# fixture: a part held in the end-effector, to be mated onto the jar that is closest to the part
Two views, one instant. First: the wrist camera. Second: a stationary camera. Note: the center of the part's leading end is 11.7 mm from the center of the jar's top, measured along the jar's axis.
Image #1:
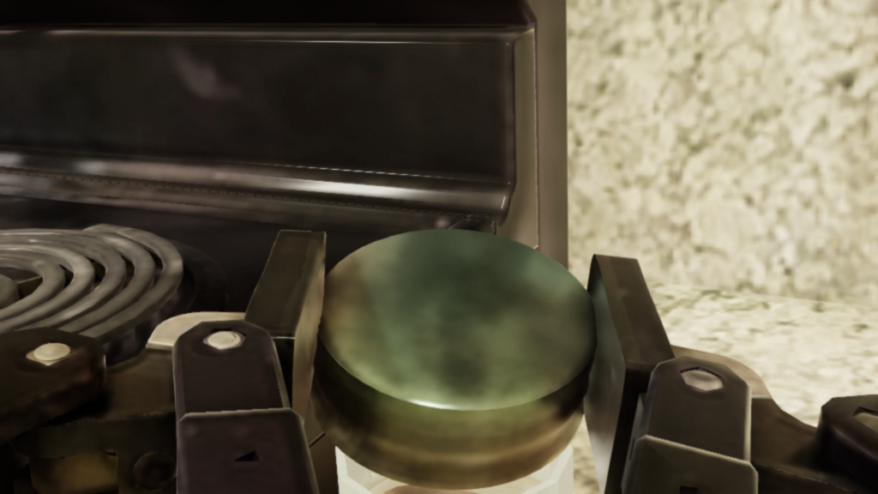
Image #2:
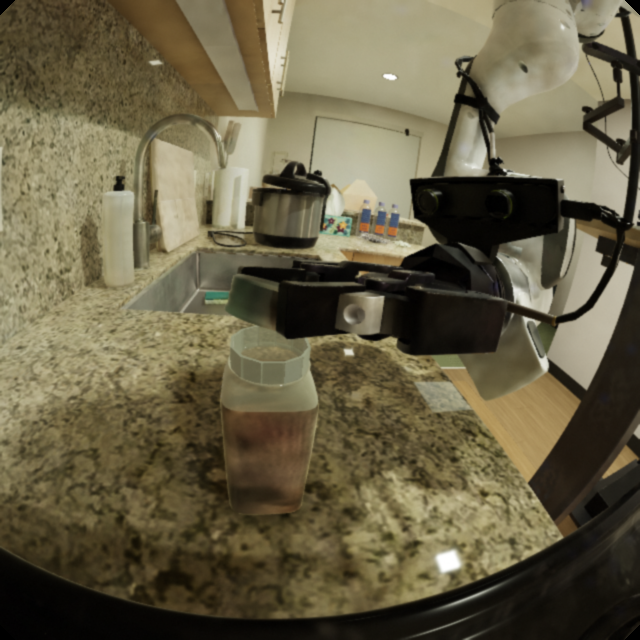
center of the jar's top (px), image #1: [452, 448]
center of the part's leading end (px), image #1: [447, 383]
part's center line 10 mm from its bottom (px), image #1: [452, 335]
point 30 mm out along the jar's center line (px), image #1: [444, 276]
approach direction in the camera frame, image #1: [0.05, 0.95, 0.31]
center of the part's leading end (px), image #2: [271, 320]
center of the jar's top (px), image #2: [270, 342]
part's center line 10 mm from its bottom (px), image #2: [277, 299]
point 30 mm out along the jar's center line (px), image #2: [273, 281]
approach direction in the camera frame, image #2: [-0.12, 0.91, 0.39]
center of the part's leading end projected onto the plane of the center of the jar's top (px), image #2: [270, 342]
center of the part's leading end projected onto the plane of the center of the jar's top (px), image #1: [450, 448]
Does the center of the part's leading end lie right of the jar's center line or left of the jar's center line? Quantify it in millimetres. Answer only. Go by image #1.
0 mm
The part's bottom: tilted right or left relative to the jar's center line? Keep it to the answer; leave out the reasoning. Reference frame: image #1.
left
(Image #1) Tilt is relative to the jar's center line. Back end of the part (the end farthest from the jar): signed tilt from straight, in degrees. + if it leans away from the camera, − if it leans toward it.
-17°
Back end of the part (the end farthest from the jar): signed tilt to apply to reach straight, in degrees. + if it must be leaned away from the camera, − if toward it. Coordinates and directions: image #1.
17°
